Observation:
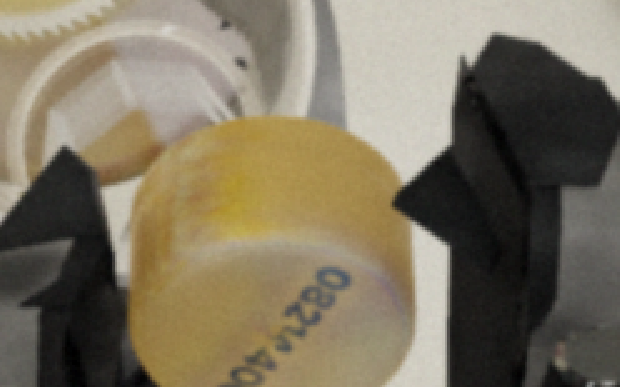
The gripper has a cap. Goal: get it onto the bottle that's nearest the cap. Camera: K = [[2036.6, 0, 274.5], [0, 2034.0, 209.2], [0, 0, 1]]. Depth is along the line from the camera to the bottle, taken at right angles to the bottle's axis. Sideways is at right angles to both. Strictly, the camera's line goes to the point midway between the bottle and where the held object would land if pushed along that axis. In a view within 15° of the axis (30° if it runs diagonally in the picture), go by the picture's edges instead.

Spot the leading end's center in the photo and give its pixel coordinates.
x=270, y=217
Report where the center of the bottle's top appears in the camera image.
x=159, y=197
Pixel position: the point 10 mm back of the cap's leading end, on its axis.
x=272, y=286
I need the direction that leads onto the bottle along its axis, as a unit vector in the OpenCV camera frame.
[-0.23, -0.38, 0.90]
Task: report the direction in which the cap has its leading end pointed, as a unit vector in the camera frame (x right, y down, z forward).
[-0.01, -0.69, 0.72]
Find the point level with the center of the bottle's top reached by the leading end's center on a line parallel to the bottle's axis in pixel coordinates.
x=245, y=173
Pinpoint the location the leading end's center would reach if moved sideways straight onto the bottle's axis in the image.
x=180, y=242
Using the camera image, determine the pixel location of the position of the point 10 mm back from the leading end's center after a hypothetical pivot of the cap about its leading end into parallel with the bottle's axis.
x=293, y=255
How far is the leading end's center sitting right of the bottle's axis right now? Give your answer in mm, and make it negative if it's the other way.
9.5
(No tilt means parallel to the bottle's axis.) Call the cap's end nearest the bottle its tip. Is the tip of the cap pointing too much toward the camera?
Yes
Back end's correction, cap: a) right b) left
a
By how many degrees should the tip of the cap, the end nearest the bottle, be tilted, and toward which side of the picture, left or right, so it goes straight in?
19° to the left
